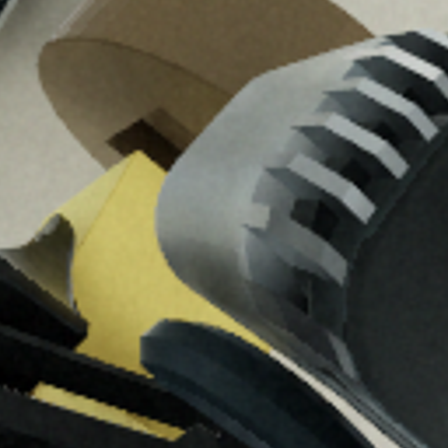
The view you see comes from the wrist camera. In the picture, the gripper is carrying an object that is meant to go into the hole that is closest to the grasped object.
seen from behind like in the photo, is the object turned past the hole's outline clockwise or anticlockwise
clockwise
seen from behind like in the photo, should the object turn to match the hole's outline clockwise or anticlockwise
anticlockwise
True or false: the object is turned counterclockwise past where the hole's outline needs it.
False
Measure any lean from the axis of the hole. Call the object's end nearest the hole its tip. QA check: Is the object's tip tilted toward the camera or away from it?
The tip is tilted 20° away from the camera.
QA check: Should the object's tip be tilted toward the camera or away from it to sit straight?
The tip should be tilted 20° toward the camera.
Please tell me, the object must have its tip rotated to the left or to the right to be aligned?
To the right.
